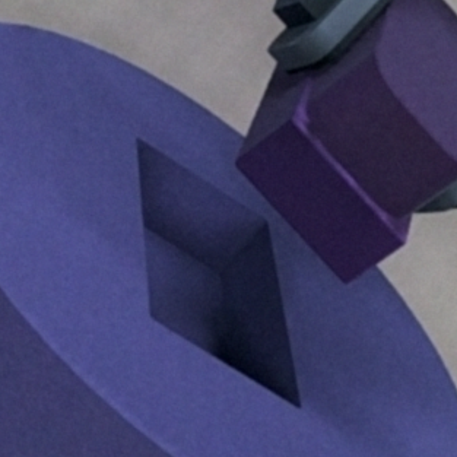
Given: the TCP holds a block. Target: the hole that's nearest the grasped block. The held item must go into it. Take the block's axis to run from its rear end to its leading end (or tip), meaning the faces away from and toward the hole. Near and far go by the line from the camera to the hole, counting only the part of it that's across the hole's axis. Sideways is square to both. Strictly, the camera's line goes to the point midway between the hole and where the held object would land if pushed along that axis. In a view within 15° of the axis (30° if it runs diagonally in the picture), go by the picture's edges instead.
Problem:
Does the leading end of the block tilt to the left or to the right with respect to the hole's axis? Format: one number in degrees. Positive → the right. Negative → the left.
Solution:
-10

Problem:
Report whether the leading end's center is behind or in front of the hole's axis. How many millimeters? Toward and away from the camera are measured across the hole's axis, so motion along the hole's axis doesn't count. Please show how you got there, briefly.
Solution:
Leading end at (313,154), hole at (213,264)
Gap along the axis ≈ 30.2 mm
Pushed straight in, it lands at (218,258)
Its miss has a component of 7.5 px away from the viewer
Scale that way ≈ 1.95 px/mm
Offset = 7.5 / 1.95 = 3.8 mm
Answer: behind, 3.8 mm

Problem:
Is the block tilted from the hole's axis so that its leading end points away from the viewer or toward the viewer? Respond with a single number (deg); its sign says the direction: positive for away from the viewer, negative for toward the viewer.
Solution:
4

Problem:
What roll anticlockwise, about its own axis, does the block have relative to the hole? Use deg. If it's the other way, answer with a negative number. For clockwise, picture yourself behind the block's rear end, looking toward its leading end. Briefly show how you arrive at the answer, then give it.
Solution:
Across its leading end, its midline runs from (260,96) to (366,212)
Matched to the hole, that would run from (258,106) to (366,201)
So it's rolled about 14° clockwise
Answer: -14
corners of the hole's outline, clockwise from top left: (136,135), (267,220), (301,410), (148,317)
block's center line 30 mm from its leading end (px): (430,67)
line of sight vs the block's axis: 68°
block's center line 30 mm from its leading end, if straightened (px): (413,45)
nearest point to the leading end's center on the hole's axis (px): (309,159)
